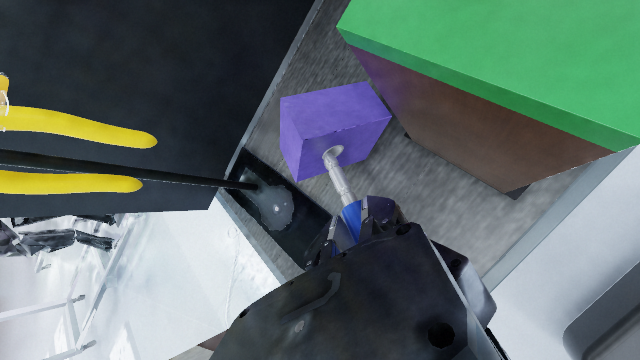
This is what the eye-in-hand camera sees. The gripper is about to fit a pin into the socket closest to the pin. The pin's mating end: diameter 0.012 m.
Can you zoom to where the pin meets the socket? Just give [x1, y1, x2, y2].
[270, 110, 370, 210]
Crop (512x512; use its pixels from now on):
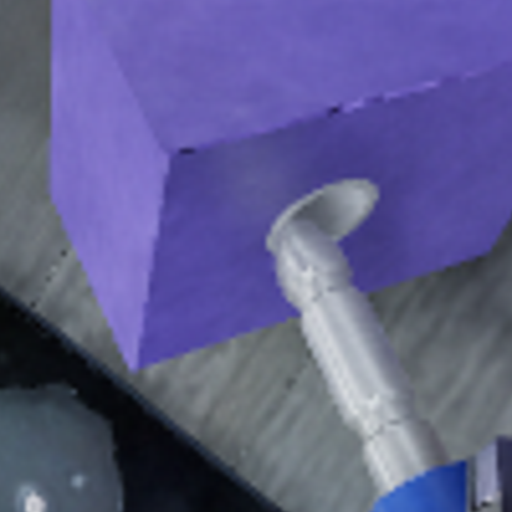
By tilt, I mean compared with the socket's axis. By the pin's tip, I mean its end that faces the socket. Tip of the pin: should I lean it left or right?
Left.
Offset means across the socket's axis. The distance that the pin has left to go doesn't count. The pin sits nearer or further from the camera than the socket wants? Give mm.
Nearer, 3 mm.
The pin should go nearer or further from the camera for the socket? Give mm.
Further, 3 mm.
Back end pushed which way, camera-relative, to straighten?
Away from the camera.
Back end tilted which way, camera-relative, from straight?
Toward the camera.
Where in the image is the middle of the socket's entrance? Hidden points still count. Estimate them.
(322, 219)
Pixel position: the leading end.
(292, 231)
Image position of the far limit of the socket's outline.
(332, 238)
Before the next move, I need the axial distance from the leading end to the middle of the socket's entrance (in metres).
0.001 m
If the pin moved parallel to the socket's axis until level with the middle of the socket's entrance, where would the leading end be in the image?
(290, 227)
